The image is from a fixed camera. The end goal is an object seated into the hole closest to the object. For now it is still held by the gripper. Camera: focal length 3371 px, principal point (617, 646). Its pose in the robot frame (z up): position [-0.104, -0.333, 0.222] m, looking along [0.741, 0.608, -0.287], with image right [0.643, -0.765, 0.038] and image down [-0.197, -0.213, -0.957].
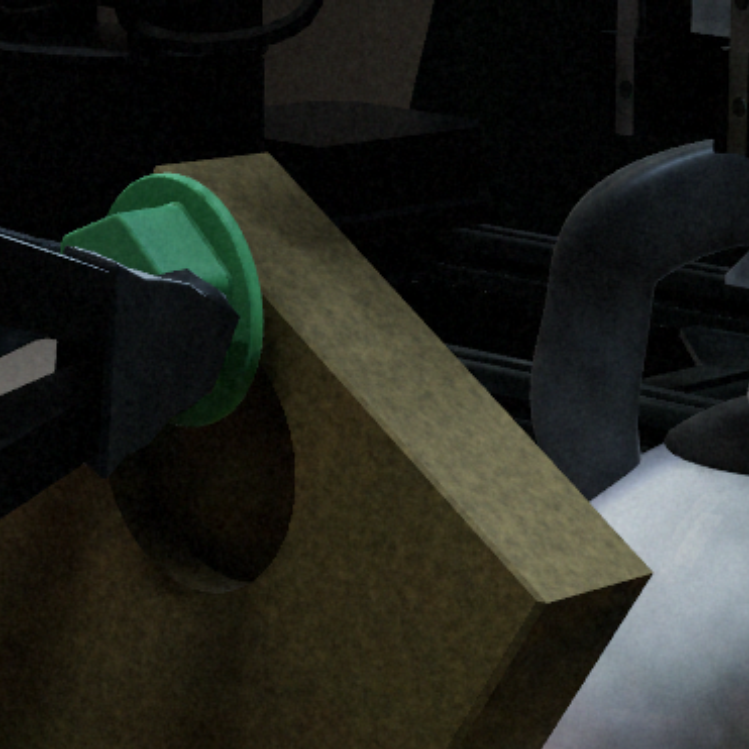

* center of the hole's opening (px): (196, 455)
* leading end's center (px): (184, 299)
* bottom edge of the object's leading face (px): (209, 424)
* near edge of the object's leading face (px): (261, 283)
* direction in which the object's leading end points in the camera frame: [0.70, -0.20, 0.68]
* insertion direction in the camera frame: [0.64, -0.20, 0.74]
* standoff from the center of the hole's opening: 0.005 m
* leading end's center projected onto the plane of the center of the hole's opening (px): (209, 295)

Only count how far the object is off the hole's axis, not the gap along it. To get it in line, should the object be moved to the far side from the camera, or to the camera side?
To the far side from the camera, 9 mm.

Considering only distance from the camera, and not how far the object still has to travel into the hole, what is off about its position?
It is too close to the camera

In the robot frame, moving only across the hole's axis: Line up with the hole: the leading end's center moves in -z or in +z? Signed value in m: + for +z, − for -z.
-0.023

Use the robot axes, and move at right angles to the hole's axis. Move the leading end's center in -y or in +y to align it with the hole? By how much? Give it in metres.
0.002 m +y

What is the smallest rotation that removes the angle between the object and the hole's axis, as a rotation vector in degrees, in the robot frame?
[0, 1, 5]

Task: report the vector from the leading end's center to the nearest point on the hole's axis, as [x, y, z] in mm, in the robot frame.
[0.0, 2.4, -22.8]

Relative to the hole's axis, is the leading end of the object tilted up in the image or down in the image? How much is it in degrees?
0°

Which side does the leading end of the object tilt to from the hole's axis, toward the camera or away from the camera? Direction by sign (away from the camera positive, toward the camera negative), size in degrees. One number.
-5

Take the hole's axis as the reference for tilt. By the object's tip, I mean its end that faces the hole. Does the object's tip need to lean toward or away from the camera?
It needs to lean away from the camera.
